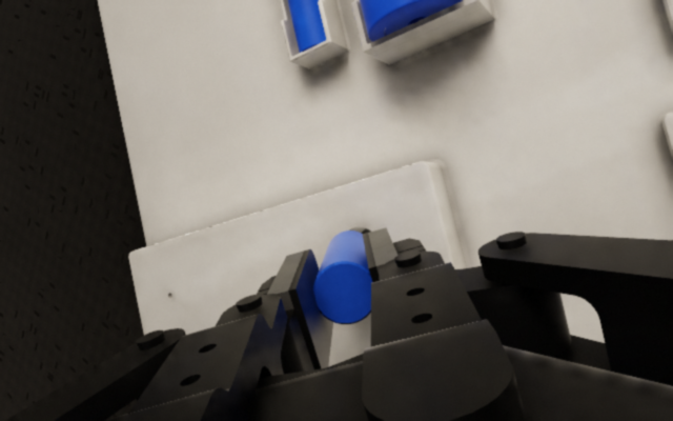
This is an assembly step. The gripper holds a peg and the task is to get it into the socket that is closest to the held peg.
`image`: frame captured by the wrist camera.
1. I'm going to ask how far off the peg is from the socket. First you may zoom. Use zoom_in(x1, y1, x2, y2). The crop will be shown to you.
zoom_in(150, 130, 420, 400)
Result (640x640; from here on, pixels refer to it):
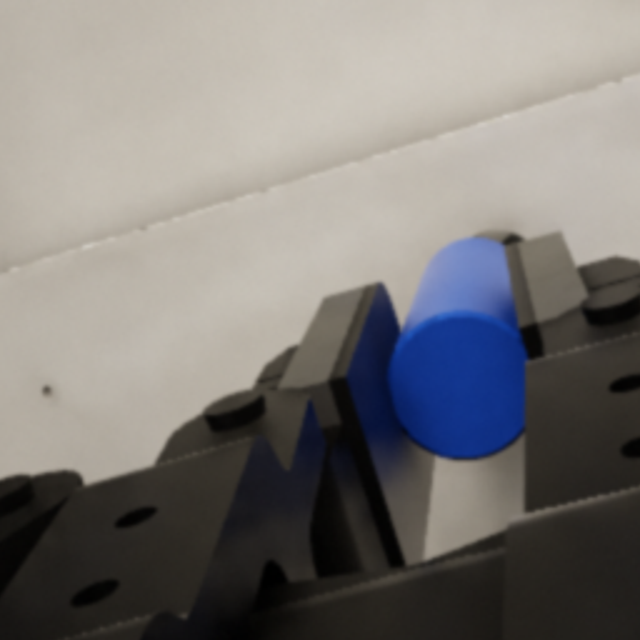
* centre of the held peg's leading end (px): (475, 292)
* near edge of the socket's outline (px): (549, 276)
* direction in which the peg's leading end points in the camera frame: [0.05, -0.12, 0.99]
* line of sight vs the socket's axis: 28°
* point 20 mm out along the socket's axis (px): (427, 305)
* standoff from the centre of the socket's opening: 6.4 mm
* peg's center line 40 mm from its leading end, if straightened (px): (307, 331)
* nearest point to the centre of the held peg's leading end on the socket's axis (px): (477, 293)
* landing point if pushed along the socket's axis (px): (496, 287)

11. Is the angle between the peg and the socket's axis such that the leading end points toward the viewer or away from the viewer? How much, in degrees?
away, 25°

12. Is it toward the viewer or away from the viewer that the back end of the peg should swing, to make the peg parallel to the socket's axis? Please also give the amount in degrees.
away, 25°

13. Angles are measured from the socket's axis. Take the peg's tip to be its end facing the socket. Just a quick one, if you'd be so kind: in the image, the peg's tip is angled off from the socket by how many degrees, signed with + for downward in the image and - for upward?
-11°

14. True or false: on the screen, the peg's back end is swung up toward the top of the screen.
False
